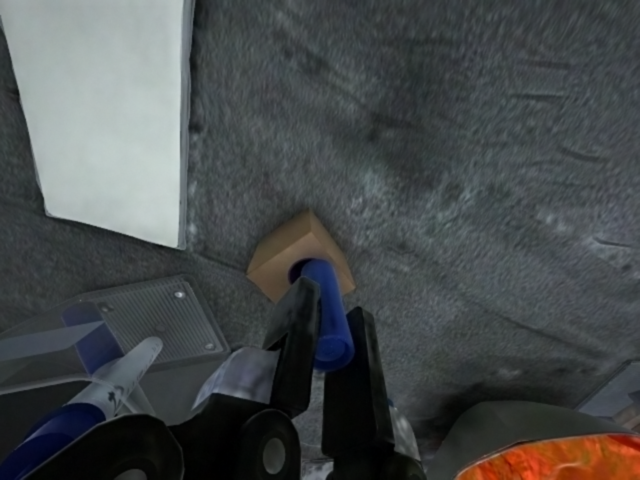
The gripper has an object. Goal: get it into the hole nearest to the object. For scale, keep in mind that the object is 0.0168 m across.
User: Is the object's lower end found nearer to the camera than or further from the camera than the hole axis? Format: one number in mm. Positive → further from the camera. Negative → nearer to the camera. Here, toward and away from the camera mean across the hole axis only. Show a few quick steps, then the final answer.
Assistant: Leading end at [317, 273], hole at [309, 276]
Gap along the axis ≈ 2.5 mm
Pushed straight in, it lands at [317, 271]
Its miss has a component of 4.4 px nearer to the camera
Scale that way ≈ 1.68 px/mm
Offset = 4.4 / 1.68 = 2.6 mm
So: -2.6
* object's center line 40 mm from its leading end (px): [327, 341]
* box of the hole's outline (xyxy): [289, 259, 328, 291]
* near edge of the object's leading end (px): [316, 259]
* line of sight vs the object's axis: 33°
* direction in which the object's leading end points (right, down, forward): [-0.09, -0.41, 0.91]
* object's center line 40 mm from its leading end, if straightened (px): [325, 342]
